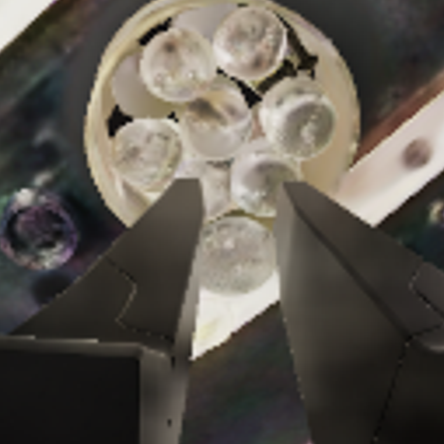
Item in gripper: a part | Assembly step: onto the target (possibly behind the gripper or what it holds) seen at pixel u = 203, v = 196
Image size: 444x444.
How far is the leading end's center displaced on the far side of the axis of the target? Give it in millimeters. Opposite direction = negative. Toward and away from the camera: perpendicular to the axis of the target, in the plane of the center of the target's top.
-3.3
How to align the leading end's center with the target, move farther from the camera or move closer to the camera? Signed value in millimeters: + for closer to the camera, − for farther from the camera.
-3.3
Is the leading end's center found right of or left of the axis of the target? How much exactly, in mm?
Right, 2.3 mm
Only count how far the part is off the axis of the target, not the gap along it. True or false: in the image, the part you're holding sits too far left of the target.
False
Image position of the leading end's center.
[232, 254]
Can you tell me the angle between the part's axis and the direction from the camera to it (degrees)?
34.5°
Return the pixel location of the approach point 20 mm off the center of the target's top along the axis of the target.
[215, 242]
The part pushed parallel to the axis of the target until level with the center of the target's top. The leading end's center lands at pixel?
[209, 180]
